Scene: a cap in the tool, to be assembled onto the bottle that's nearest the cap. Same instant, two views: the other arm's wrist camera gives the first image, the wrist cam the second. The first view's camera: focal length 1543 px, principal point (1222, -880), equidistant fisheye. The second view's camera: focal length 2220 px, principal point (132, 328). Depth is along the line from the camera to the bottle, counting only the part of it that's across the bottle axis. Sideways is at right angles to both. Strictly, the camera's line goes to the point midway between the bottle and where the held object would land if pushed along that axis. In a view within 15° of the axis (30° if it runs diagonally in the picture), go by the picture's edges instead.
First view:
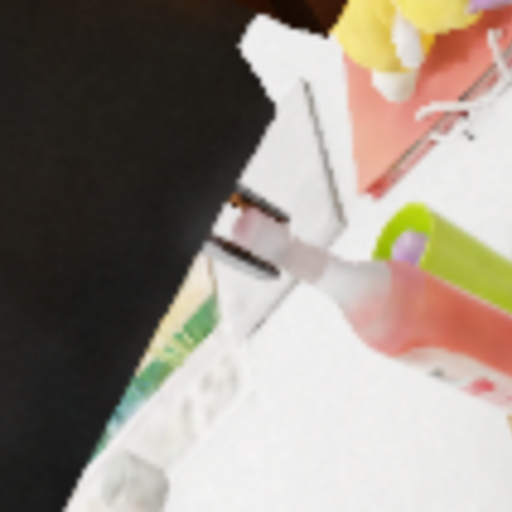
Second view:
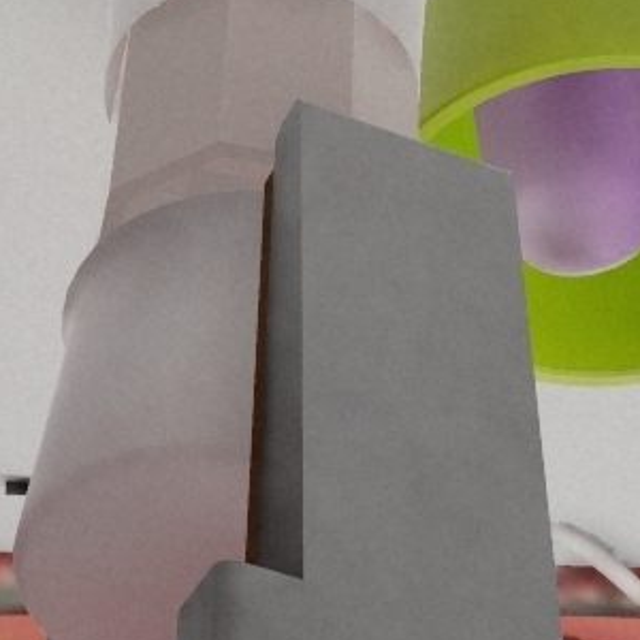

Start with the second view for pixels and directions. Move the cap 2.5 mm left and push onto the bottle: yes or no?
No. Tilt the cap's rear end 5 degrees right and 2 degrees farther from the camera, pivoting on its leading end. Then make that move, and slide it straight on.
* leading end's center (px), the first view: (275, 248)
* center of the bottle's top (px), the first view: (290, 253)
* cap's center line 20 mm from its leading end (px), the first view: (247, 231)
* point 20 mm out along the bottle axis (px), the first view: (261, 237)
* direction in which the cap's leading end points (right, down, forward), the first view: [0.46, 0.79, 0.41]
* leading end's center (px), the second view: (279, 355)
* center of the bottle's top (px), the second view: (250, 260)
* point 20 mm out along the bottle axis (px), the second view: (235, 475)
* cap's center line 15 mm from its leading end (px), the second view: (250, 518)
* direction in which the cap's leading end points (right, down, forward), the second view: [0.17, -0.71, 0.68]
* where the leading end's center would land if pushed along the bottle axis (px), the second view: (284, 263)
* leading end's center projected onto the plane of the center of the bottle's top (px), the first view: (288, 255)
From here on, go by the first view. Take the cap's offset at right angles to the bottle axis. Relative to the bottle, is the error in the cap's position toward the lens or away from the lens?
Away from the lens
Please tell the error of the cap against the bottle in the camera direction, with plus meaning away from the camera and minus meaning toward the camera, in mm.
+1.7 mm
